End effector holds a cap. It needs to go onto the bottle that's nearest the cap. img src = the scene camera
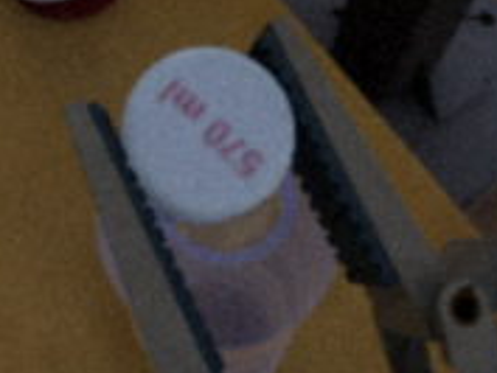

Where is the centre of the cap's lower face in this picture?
(198, 146)

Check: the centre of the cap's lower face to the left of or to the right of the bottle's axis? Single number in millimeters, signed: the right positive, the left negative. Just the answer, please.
-5.5

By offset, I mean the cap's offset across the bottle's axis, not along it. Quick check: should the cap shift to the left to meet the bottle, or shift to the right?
It should shift to the right.

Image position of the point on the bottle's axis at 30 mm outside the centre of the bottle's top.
(225, 101)

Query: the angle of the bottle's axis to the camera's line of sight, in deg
25

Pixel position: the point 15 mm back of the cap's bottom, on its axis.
(207, 134)

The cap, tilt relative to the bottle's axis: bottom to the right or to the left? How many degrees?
8° left

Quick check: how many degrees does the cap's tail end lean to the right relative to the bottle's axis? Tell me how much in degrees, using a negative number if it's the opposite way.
8

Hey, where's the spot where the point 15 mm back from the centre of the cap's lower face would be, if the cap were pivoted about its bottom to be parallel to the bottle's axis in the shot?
(197, 111)

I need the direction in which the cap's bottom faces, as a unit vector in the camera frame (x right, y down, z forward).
[-0.16, 0.20, 0.97]

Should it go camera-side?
Yes.

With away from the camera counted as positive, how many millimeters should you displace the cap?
-2.5 mm

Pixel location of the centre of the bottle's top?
(222, 170)

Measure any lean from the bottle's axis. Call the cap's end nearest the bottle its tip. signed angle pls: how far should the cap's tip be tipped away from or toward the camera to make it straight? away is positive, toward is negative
-18°

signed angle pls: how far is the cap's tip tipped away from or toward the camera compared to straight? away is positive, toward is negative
+18°
